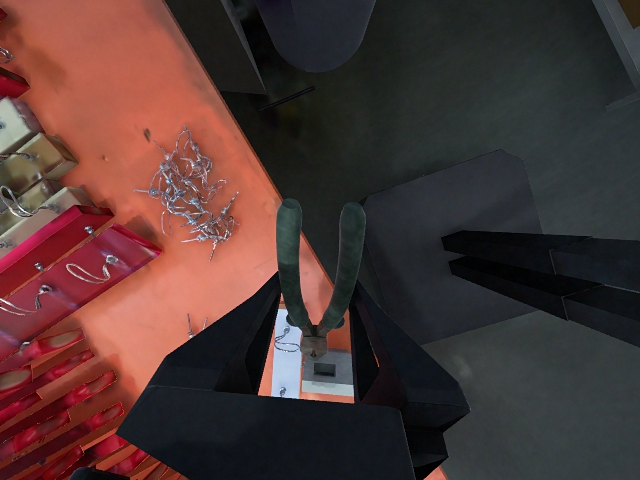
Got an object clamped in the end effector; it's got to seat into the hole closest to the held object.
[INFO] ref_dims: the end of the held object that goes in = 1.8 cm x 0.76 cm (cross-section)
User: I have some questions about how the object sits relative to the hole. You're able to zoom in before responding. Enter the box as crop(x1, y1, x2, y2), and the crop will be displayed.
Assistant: crop(270, 300, 370, 400)
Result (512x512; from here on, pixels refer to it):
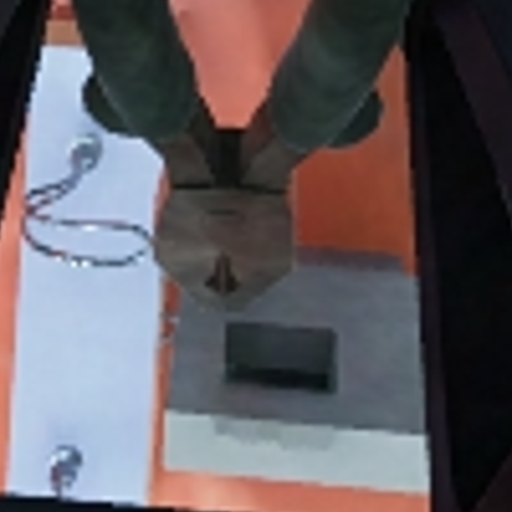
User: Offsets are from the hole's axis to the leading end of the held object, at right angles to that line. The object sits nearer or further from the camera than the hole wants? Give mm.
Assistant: Further, 1.5 mm.
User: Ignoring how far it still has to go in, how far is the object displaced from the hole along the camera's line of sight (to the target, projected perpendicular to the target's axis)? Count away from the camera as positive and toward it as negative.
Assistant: +1.5 mm
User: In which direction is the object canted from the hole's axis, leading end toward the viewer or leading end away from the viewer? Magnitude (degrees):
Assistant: 10.4° away
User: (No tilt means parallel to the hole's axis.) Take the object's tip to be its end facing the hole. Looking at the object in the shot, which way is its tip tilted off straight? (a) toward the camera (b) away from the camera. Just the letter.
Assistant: b
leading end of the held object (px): (221, 298)
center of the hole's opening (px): (280, 356)
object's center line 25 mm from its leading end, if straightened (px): (227, 216)
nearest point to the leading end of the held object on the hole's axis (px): (285, 314)
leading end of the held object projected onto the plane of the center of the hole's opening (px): (218, 340)
